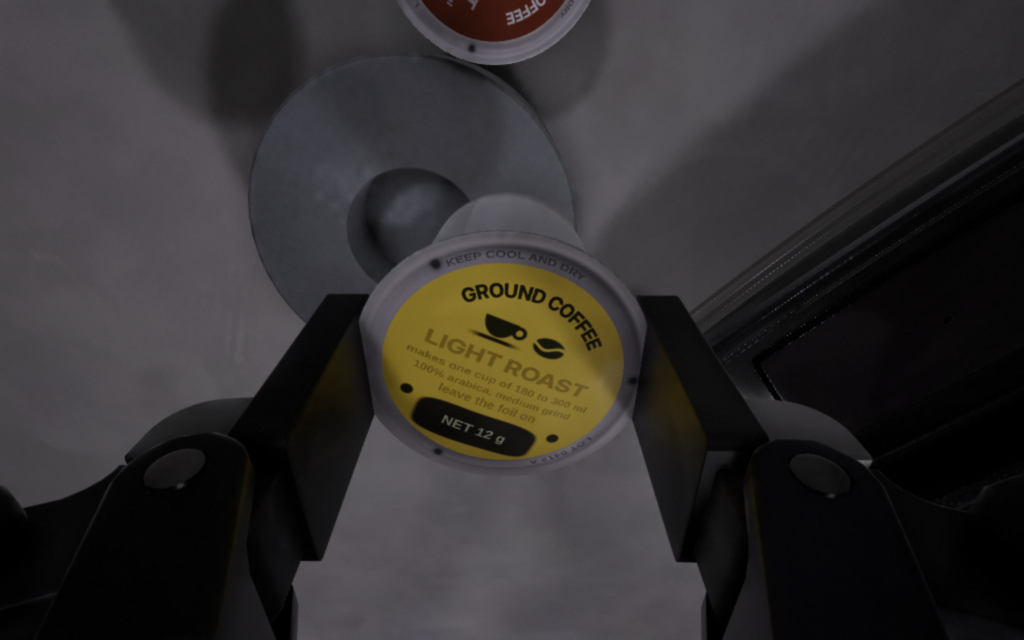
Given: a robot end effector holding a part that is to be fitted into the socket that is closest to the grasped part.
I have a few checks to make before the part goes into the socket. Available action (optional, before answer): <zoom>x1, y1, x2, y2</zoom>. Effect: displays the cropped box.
<zoom>270, 10, 770, 510</zoom>
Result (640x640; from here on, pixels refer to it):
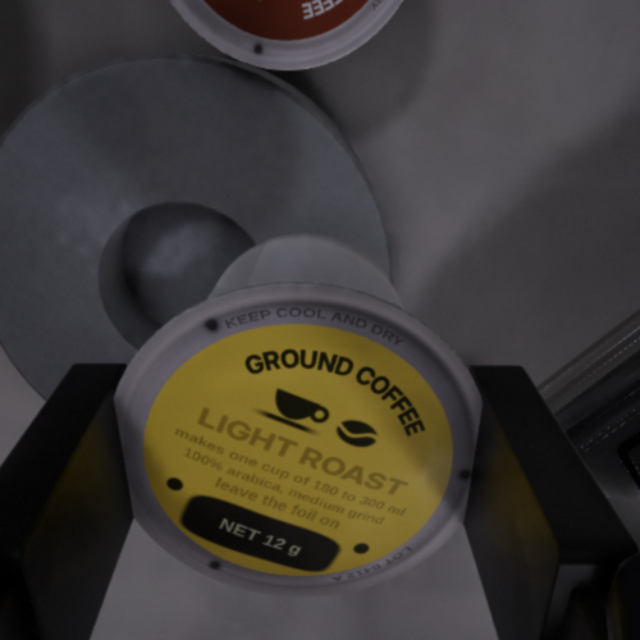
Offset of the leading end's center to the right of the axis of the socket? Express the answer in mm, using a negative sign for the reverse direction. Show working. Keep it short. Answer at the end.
Leading end at [304, 326], socket at [185, 289]
Gap along the axis ≈ 29.8 mm
Pushed straight in, it lands at [305, 279]
Its miss has a component of 113.0 px to the right
Scale that way ≈ 4.28 px/mm
Offset = 113.0 / 4.28 = 26.4 mm
Answer: +26.4
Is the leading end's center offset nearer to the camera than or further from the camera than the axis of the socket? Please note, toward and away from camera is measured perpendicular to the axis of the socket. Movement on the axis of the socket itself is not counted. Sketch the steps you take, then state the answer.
Leading end at [304, 326], socket at [185, 289]
Gap along the axis ≈ 29.8 mm
Pushed straight in, it lands at [305, 279]
Its miss has a component of 44.9 px nearer to the camera
Scale that way ≈ 4.06 px/mm
Offset = 44.9 / 4.06 = 11.1 mm
Answer: Nearer
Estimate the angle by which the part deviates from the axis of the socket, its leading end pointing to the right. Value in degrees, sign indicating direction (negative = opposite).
0
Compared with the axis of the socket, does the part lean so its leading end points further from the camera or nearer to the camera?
Nearer
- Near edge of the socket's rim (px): [205, 206]
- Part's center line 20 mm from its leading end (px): [302, 375]
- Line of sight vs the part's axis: 24°
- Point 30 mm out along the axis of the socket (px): [158, 338]
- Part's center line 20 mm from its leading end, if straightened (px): [304, 370]
